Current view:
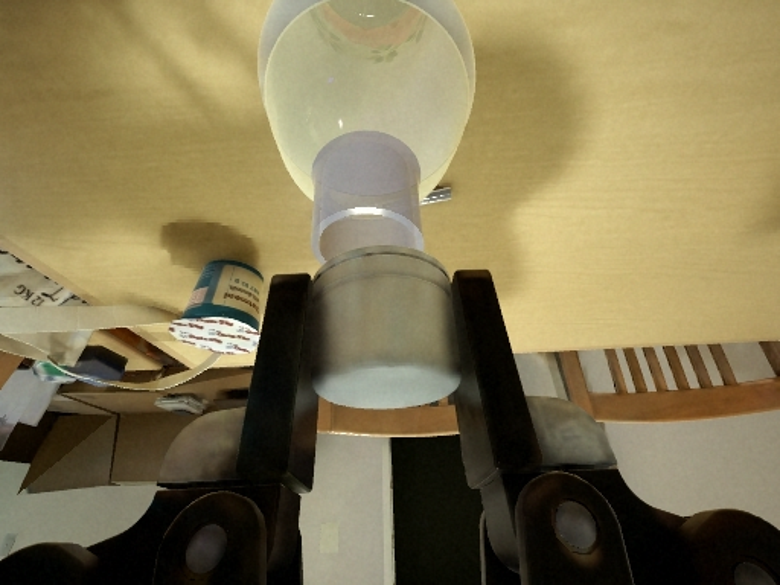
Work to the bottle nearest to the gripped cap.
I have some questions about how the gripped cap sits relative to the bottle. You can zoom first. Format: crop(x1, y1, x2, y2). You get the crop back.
crop(180, 170, 450, 440)
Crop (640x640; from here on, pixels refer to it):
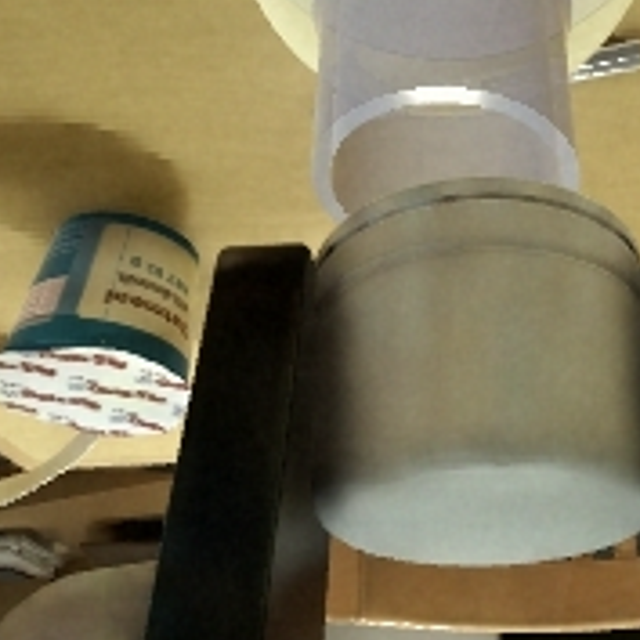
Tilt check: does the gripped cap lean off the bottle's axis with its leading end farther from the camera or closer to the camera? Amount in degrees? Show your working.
If it were straight, the gripped cap would be seen about 57° from end-on
It's seen about 57° from end-on
Its tail end leans 57 - 57 = 0°
Answer: 0°
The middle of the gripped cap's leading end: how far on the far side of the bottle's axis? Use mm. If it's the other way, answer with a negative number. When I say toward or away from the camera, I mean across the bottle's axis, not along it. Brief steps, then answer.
Leading end at (477, 278), bottle at (448, 187)
Gap along the axis ≈ 5.4 mm
Pushed straight on, it lands at (476, 233)
Its miss has a component of 46.2 px farther from the camera
Scale that way ≈ 6.37 px/mm
Offset = 46.2 / 6.37 = 7.3 mm
Answer: +7.3
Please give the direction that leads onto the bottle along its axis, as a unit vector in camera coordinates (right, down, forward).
[-0.03, -0.84, 0.54]
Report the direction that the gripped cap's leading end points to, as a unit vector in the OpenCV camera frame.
[-0.04, -0.84, 0.53]
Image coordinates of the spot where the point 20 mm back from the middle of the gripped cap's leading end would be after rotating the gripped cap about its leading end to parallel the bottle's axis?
(481, 477)
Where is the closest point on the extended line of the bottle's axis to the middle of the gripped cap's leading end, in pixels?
(448, 234)
